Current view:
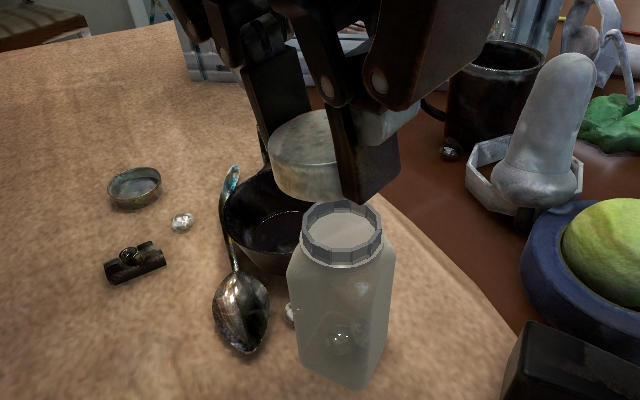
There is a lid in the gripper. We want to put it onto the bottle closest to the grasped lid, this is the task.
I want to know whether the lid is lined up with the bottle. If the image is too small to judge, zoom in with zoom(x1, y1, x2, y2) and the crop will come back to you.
zoom(220, 100, 450, 330)
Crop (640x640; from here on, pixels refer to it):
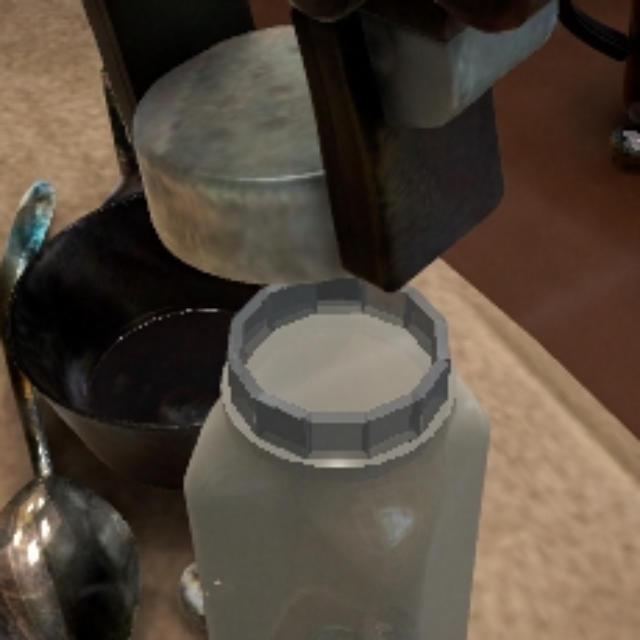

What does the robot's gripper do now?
Swing the lid's back end 5 degrees right and 2 degrees to the near side, pivoting on its lower end. Shift the lid 5 mm right and 6 mm to the far side. Then slide it straight on.

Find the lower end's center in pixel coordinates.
(302, 195)

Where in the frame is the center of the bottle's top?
(337, 339)

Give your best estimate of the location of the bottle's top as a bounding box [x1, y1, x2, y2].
[226, 268, 450, 422]

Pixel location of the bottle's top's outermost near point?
(341, 423)

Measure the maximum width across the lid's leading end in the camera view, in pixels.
303

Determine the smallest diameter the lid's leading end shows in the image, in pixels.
168

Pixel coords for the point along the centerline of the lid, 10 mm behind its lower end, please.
(293, 131)

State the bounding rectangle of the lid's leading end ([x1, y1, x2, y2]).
[153, 118, 454, 289]

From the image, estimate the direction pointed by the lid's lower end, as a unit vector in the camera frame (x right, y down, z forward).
[0.13, 0.78, 0.61]

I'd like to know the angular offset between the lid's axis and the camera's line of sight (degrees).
56

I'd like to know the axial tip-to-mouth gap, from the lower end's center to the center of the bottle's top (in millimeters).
33

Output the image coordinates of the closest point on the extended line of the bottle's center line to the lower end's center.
(335, 168)

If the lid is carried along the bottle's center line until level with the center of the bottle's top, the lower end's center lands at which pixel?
(308, 367)
